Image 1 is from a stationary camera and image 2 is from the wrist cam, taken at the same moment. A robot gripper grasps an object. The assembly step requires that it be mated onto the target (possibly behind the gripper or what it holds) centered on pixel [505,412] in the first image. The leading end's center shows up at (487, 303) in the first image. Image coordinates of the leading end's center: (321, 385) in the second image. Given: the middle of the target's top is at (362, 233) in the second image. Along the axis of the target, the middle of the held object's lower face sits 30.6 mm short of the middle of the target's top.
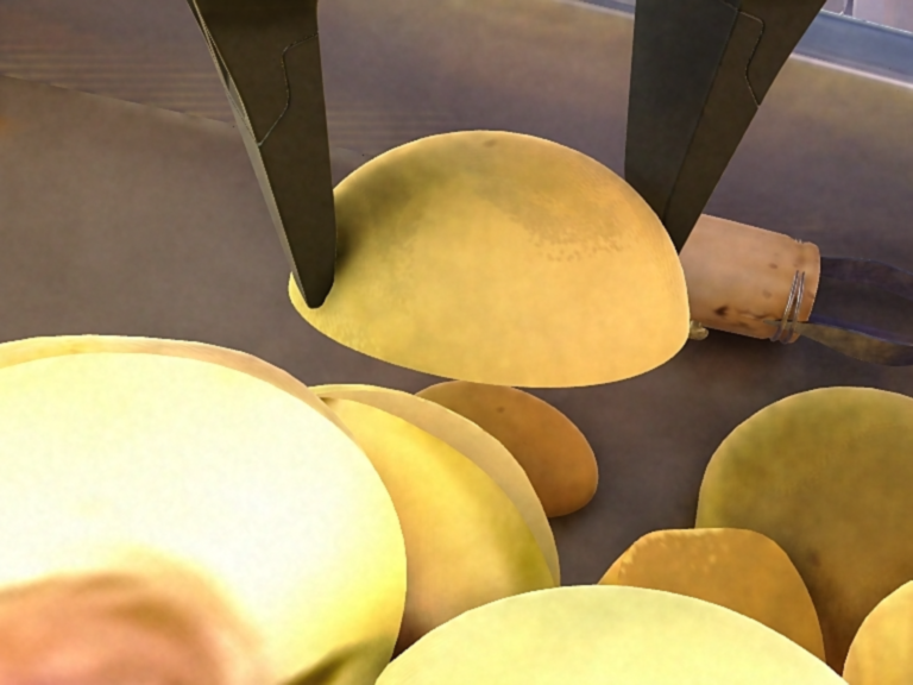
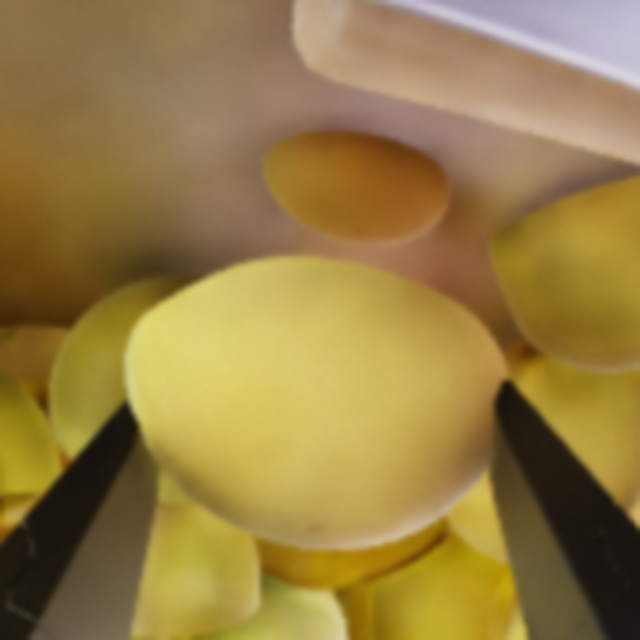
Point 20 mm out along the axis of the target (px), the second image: (369, 327)
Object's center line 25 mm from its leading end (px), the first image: (500, 170)
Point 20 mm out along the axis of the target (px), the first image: (525, 339)

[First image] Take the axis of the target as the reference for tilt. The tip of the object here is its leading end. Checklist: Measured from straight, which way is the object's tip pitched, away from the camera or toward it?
The tip is pitched 16° toward the camera.

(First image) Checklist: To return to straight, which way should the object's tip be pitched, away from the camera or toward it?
The tip should be pitched 16° away from the camera.

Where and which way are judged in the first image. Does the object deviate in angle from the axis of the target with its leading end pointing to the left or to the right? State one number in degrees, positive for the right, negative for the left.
8

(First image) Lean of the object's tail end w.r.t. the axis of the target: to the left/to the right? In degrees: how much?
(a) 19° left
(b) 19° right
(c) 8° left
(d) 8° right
c
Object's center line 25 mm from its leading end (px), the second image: (326, 508)
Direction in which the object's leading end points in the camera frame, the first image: [-0.07, 0.88, 0.47]
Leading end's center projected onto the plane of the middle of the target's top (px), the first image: (459, 418)
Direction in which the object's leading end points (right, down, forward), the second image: [-0.03, -0.69, 0.73]

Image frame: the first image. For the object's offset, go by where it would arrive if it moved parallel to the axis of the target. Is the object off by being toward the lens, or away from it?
Toward the lens, 4.5 mm.
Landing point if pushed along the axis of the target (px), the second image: (314, 236)
